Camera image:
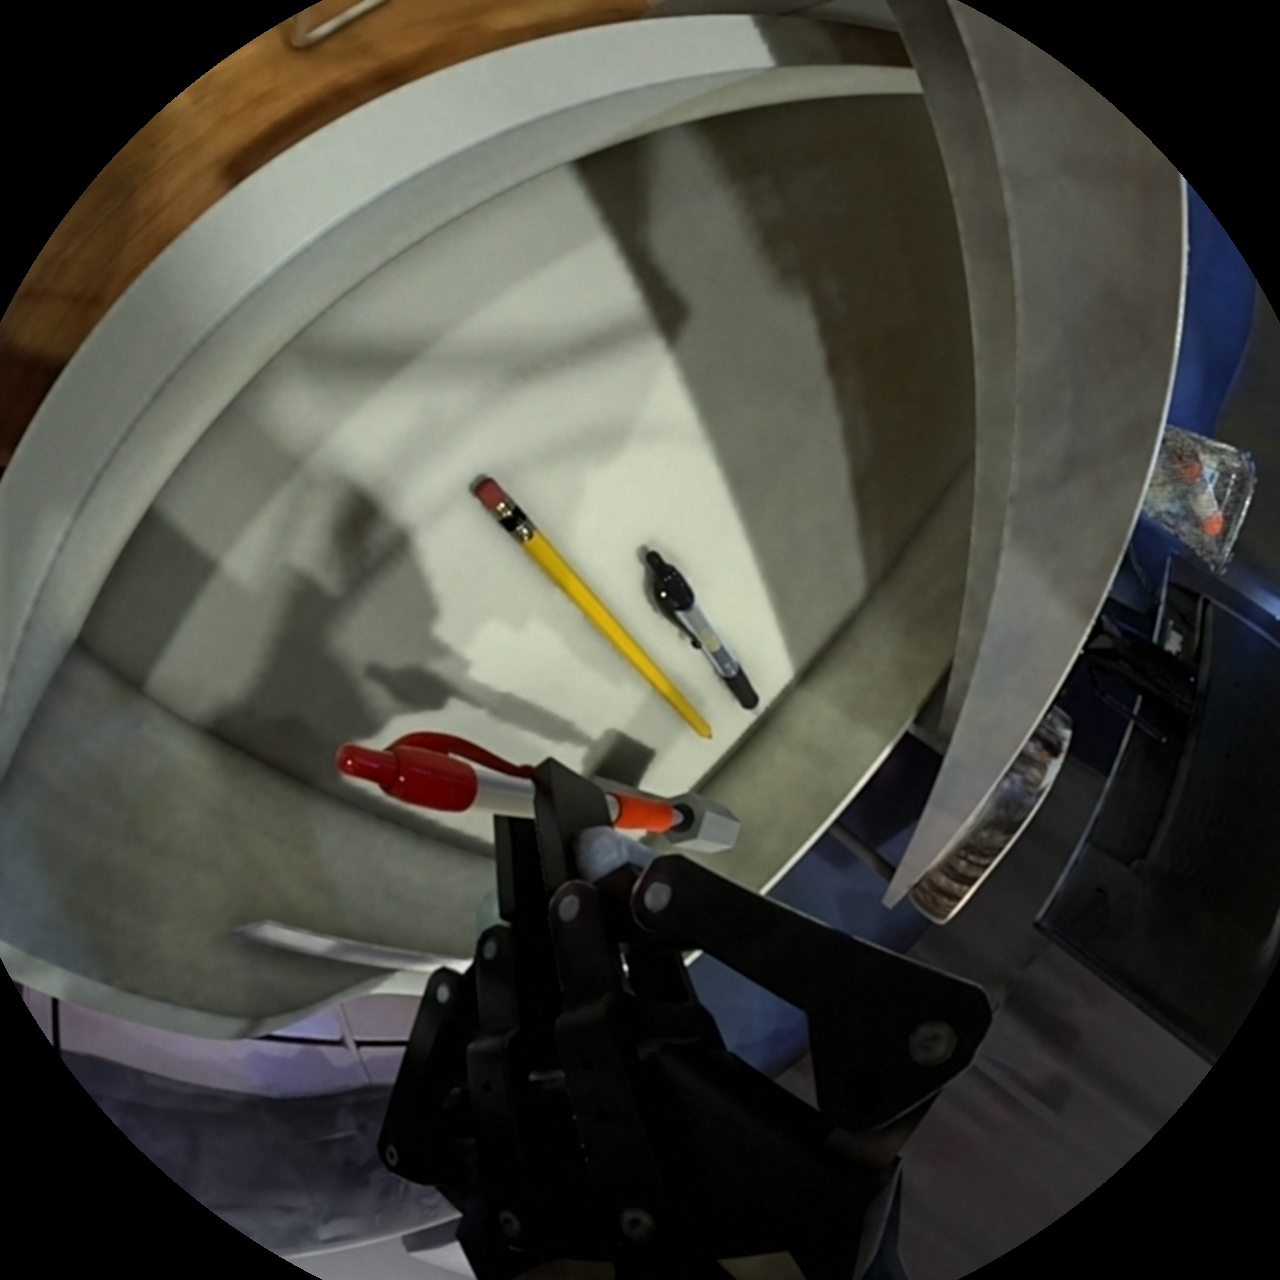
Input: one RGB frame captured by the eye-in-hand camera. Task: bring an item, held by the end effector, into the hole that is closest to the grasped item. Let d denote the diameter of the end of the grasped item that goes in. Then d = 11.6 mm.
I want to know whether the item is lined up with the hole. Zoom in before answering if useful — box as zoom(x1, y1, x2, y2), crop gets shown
zoom(610, 770, 710, 870)
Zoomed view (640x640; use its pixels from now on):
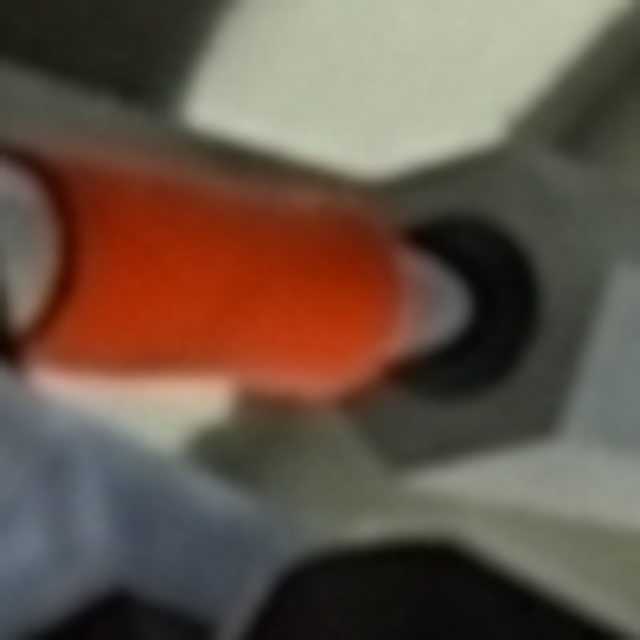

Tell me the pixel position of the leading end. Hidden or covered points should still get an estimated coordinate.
(437, 306)

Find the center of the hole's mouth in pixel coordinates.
(450, 307)

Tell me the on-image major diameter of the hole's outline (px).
199

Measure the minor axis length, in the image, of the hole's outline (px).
176

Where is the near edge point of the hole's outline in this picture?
(537, 334)

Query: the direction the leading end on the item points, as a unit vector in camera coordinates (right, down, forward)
[0.46, 0.36, 0.81]

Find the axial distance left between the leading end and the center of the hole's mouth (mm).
1.4

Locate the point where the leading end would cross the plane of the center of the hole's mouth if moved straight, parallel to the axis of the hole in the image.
(447, 309)

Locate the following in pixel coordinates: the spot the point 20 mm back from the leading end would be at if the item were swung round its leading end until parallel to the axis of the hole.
(283, 257)

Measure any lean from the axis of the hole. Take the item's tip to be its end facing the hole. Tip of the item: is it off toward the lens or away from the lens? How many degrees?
Away from the lens, 5°

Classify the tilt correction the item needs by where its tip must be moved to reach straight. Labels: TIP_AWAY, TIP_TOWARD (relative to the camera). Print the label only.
TIP_TOWARD
